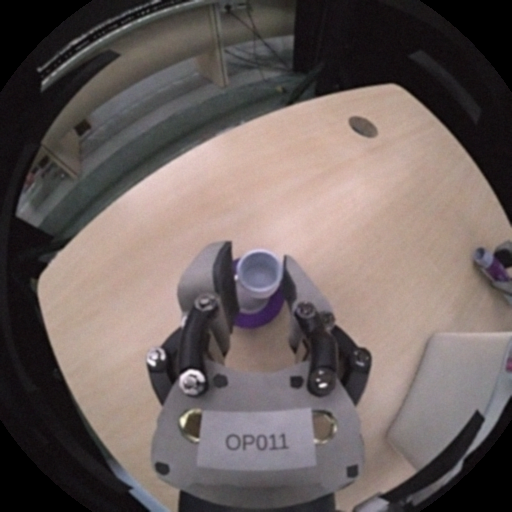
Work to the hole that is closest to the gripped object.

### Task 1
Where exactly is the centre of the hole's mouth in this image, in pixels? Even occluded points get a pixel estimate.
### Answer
(248, 292)
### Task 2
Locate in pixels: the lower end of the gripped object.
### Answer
(260, 282)
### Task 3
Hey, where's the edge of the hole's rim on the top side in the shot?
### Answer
(248, 274)
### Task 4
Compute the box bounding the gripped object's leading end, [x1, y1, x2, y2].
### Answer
[243, 266, 277, 298]
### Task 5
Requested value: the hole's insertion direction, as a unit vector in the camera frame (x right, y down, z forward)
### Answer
[0.03, 0.23, 0.97]
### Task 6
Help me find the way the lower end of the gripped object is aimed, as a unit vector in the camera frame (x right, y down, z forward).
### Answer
[0.03, 0.47, 0.88]
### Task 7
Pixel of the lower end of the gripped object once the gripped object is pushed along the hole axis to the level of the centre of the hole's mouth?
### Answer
(260, 284)
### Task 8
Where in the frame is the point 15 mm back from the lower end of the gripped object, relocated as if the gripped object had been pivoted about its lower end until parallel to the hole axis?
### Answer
(260, 279)
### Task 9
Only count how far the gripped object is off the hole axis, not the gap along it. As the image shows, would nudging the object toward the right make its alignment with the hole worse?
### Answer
Yes
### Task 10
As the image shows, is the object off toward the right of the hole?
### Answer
Yes
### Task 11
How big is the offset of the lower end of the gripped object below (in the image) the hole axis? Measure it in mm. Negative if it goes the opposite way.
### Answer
-6
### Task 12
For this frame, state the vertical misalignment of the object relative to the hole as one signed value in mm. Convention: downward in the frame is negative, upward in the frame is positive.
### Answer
+6 mm
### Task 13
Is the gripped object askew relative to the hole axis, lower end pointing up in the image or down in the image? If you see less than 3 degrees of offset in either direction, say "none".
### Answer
Down
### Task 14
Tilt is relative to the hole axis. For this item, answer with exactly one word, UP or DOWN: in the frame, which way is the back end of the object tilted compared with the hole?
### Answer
UP
